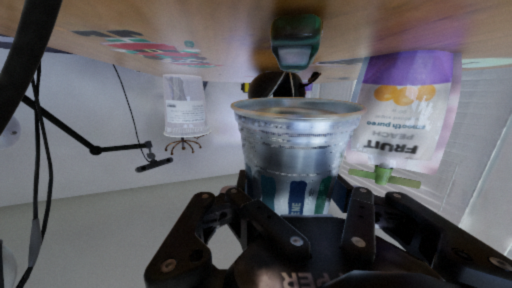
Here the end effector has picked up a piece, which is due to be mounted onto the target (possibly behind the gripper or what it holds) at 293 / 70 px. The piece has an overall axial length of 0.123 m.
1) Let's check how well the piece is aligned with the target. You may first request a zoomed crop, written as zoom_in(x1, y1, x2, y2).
zoom_in(180, 20, 410, 250)
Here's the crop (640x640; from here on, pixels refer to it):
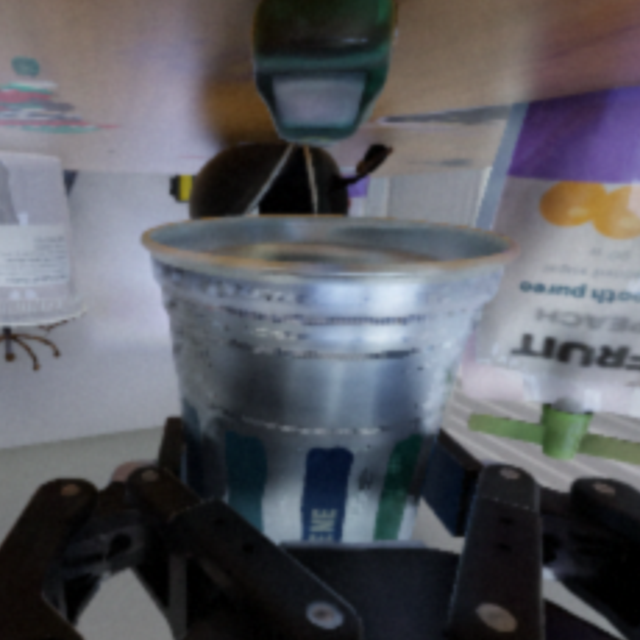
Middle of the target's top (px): [315, 140]
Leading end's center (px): [316, 230]
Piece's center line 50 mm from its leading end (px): [303, 393]
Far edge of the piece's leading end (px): [316, 214]
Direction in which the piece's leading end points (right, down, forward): [0.00, -0.93, -0.36]
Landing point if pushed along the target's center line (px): [323, 147]

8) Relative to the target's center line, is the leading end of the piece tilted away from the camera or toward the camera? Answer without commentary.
Toward

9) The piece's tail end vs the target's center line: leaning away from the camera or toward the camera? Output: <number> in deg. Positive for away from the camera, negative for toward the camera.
4

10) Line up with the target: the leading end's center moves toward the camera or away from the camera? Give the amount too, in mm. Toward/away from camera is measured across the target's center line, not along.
Unclear from this view: probably between 23 mm toward and 2 mm toward. I'd look again from closer, or from another side.

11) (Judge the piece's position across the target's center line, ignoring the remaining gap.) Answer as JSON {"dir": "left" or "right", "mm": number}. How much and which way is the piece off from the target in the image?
{"dir": "right", "mm": 2}

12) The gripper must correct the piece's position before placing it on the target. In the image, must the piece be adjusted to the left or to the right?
To the left
